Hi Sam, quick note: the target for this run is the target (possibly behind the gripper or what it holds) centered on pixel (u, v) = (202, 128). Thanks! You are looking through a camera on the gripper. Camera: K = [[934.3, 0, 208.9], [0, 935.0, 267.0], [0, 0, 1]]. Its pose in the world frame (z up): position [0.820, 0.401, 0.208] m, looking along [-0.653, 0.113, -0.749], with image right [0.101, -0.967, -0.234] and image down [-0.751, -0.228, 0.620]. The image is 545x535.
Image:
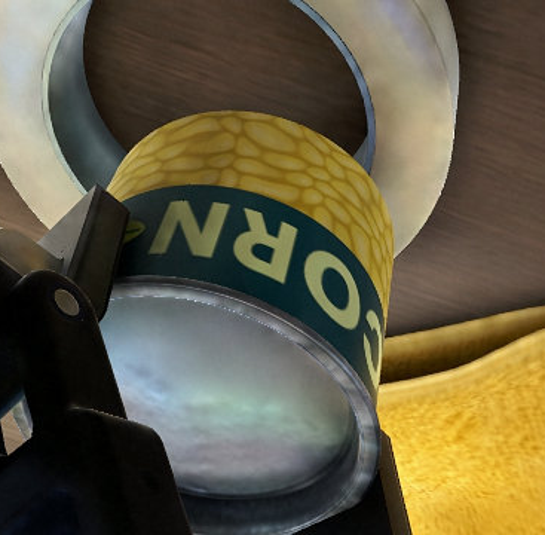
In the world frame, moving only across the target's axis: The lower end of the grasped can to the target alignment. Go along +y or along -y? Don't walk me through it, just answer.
+y
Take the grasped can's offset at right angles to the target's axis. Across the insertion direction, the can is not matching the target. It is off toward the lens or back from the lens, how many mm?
Back from the lens, 6 mm.
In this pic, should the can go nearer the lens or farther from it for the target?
Nearer
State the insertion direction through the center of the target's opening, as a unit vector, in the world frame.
[0.00, 0.00, -1.00]
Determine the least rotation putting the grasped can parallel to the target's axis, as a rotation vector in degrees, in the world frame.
[-1, 0, 0]
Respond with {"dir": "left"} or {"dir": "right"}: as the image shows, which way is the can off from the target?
{"dir": "right"}
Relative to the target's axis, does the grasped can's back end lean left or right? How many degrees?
1 degree right
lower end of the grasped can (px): [247, 237]
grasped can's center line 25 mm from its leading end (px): [223, 312]
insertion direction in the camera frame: [0.23, -0.62, 0.75]
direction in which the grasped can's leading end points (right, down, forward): [0.22, -0.62, 0.75]
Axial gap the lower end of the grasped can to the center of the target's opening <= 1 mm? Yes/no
no
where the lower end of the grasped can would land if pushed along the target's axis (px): [267, 178]
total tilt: 1 degree
